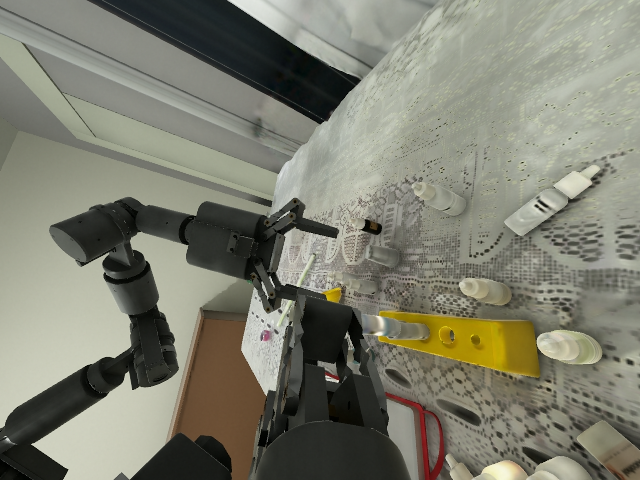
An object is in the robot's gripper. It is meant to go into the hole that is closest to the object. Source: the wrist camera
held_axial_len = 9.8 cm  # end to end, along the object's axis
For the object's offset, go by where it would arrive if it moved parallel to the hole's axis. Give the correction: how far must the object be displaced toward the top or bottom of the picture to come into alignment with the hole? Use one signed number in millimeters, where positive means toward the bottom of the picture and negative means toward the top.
+2.8 mm

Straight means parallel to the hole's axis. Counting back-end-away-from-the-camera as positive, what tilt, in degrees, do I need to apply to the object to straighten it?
-8.8 degrees

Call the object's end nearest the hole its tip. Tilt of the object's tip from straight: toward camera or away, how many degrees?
Toward, 8.8°

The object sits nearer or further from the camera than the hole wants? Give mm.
Further, 3.0 mm.

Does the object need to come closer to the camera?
Yes.

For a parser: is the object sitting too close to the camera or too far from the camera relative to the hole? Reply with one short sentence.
It is too far from the camera.
